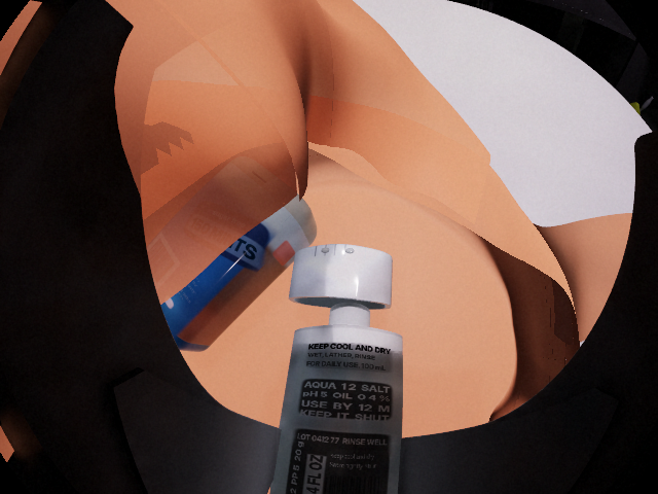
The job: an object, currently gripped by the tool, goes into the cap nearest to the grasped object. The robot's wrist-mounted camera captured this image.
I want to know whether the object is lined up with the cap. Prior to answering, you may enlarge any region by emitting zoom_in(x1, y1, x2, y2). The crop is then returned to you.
zoom_in(220, 250, 440, 470)
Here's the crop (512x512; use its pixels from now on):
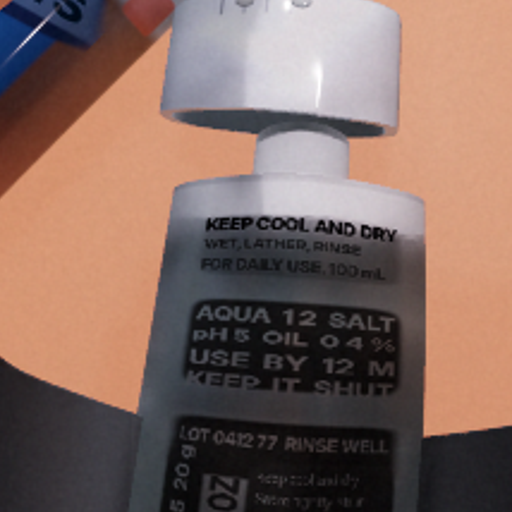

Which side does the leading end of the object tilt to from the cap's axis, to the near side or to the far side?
Far side

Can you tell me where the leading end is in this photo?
(303, 142)

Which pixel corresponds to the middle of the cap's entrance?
(276, 124)

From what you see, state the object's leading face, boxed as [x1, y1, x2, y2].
[256, 120, 350, 161]

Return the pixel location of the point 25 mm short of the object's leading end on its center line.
(293, 269)

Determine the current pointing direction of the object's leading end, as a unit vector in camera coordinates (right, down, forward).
[0.10, -0.77, 0.63]

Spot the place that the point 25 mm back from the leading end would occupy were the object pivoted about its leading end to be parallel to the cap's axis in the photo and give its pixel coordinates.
(291, 273)

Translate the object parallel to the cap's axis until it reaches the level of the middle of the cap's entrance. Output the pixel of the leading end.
(304, 127)

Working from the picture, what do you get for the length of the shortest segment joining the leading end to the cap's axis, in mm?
5.5 mm
